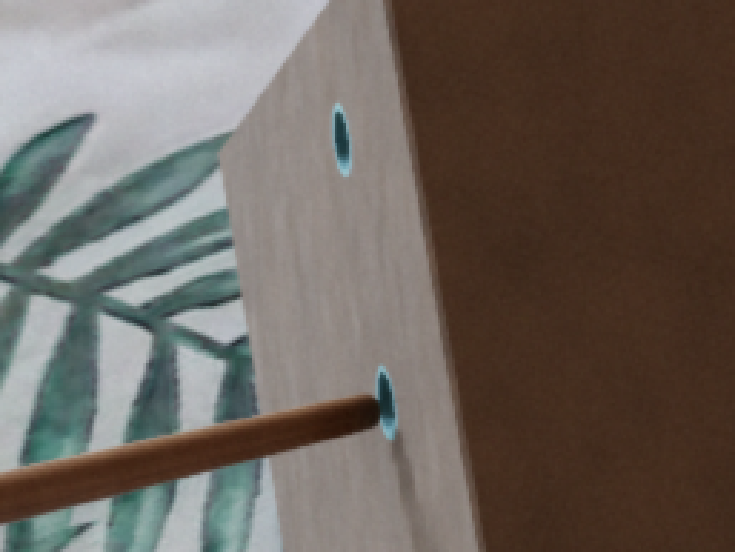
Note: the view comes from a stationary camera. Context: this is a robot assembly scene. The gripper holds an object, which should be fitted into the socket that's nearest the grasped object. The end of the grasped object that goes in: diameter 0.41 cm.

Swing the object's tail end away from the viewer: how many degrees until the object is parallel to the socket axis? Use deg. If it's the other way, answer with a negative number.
10.6

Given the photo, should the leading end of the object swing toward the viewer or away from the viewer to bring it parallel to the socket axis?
Toward

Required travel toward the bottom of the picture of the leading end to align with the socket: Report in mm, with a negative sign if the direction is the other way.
0

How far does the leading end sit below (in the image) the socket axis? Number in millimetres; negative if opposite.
0

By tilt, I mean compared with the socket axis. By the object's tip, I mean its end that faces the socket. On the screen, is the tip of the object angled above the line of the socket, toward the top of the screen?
Yes

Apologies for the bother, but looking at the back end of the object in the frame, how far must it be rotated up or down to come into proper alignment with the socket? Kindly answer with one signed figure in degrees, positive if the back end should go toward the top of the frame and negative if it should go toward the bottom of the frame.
+5.2°

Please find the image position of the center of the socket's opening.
(386, 402)

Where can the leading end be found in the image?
(376, 408)

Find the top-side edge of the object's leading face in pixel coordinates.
(372, 390)

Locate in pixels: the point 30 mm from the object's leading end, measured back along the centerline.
(96, 475)

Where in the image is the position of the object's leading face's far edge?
(369, 410)

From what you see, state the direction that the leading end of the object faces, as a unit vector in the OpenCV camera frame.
[0.88, -0.20, 0.43]

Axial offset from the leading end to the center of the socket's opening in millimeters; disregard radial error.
1 mm
